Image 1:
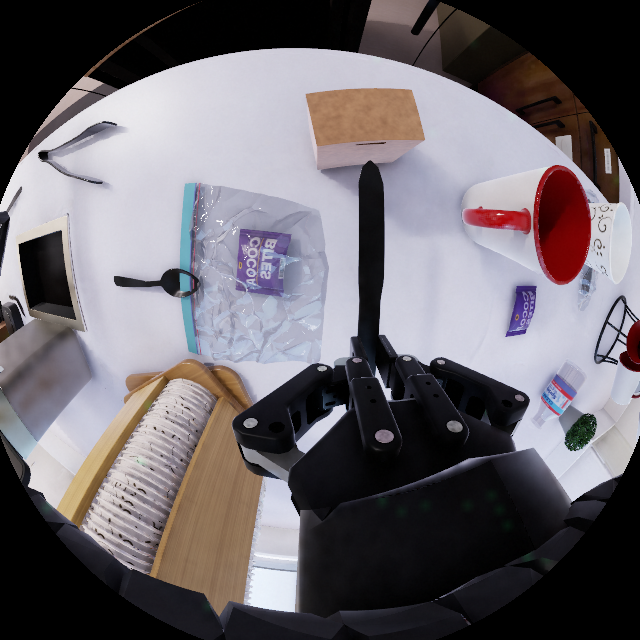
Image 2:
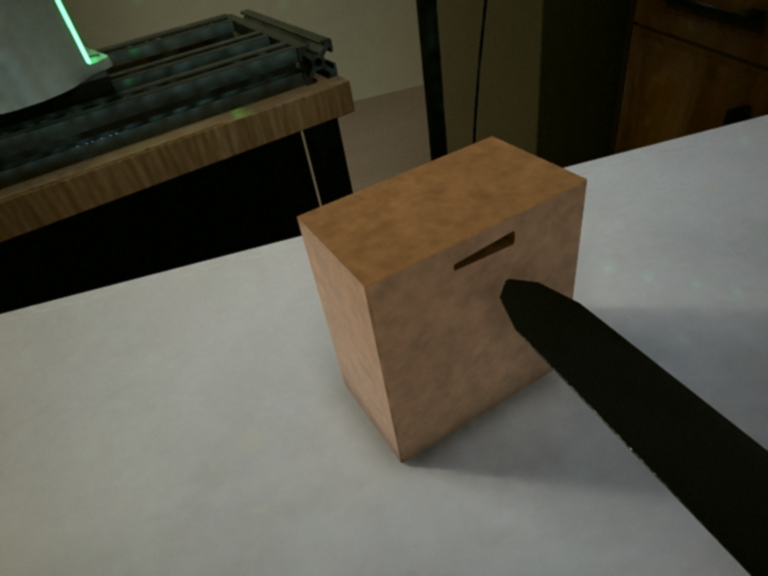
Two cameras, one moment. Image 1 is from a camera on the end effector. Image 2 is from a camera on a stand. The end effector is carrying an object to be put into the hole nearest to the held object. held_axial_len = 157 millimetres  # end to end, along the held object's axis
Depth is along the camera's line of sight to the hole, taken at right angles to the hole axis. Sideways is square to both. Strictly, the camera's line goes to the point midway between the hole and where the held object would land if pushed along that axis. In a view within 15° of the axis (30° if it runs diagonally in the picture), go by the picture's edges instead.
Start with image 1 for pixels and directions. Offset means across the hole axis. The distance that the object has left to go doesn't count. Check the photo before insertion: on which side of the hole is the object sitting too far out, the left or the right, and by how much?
The left, 2.3 mm
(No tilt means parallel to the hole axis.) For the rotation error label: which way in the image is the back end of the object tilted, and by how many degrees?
Left, 8°
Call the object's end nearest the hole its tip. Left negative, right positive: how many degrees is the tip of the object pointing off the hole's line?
8°
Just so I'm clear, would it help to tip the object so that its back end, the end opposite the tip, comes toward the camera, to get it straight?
No
